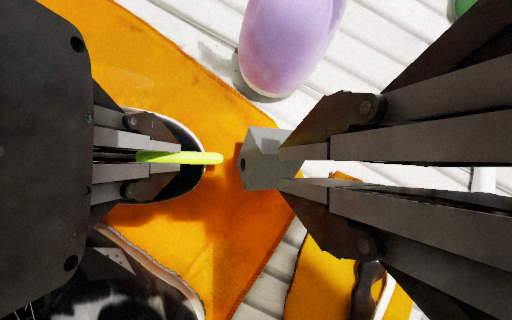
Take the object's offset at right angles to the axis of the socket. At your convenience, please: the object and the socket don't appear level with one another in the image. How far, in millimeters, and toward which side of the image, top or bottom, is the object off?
Toward the top, 5 mm

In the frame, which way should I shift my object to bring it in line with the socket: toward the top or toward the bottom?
bottom
